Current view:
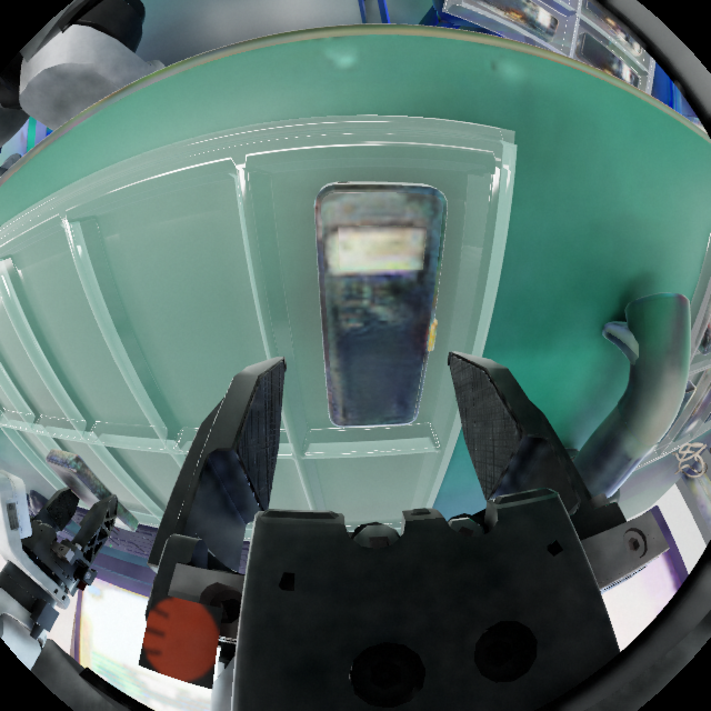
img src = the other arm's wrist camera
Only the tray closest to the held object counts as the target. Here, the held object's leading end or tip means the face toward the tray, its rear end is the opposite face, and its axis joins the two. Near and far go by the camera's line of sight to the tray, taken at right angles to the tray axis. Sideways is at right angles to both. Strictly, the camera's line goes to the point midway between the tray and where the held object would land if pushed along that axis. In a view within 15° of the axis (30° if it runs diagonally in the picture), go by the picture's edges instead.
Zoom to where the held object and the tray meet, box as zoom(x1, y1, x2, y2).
zoom(0, 380, 250, 630)
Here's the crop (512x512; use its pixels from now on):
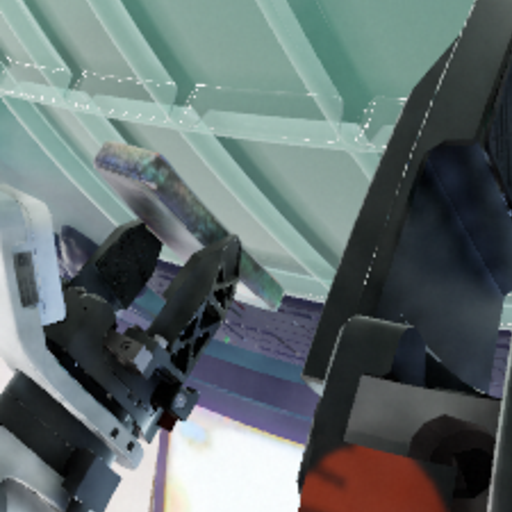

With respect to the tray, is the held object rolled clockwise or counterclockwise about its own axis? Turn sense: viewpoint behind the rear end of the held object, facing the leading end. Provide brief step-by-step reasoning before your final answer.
Across its leading end, its midline runs from [131, 143] to [257, 280]
Matched to the tray, that would run from [129, 143] to [259, 281]
So it's rolled about 2° clockwise
Answer: clockwise

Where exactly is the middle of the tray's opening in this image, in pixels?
[209, 220]

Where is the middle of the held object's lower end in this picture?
[198, 222]

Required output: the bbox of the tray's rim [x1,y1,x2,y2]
[73, 110, 342, 302]

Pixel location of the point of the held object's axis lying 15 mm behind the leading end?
[186, 248]

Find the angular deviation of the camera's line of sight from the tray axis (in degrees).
73 deg

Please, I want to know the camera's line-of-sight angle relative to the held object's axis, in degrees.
73 deg

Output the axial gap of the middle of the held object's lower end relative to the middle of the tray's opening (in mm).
7.0 mm

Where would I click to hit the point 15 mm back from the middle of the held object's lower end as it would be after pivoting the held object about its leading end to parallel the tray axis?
[187, 248]

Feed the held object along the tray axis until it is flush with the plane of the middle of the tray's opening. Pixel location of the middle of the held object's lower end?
[204, 210]
